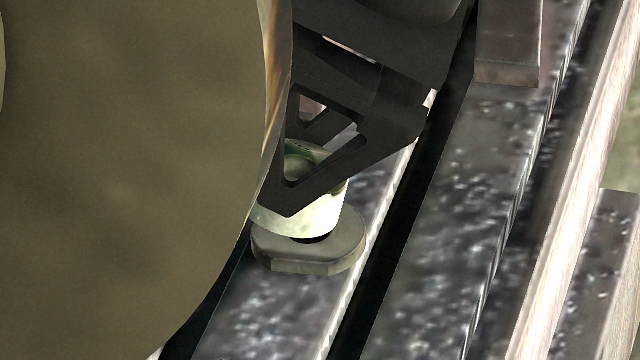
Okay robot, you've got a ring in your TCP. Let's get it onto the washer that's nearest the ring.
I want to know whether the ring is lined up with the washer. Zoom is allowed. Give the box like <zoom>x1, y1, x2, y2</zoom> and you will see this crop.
<zoom>160, 30, 450, 320</zoom>
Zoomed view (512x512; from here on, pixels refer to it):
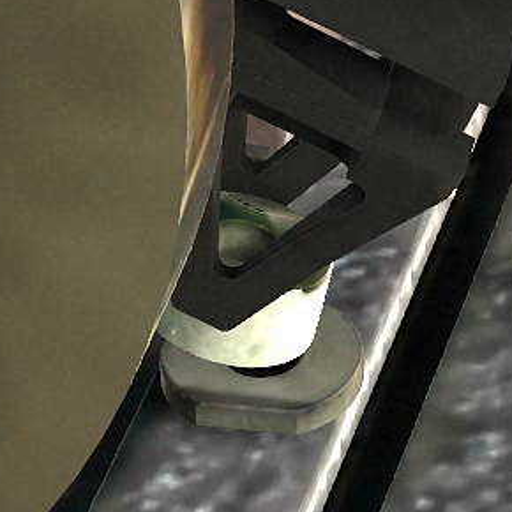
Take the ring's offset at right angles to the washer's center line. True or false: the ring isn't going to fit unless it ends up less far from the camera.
True
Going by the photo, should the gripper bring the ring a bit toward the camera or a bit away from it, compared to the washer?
A bit toward the camera, 3.0 mm.
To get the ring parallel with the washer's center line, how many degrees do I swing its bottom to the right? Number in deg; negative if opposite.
15
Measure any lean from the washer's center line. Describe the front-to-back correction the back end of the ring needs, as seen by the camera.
Leaning toward the camera
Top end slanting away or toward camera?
away
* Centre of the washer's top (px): (261, 352)
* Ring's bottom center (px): (226, 315)
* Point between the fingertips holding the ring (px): (211, 266)
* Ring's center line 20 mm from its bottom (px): (245, 243)
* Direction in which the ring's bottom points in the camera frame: [-0.22, 0.82, 0.54]
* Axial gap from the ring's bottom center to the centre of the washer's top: 8.5 mm
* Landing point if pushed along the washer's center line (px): (228, 345)
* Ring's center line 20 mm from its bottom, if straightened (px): (223, 245)
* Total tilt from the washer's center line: 15°
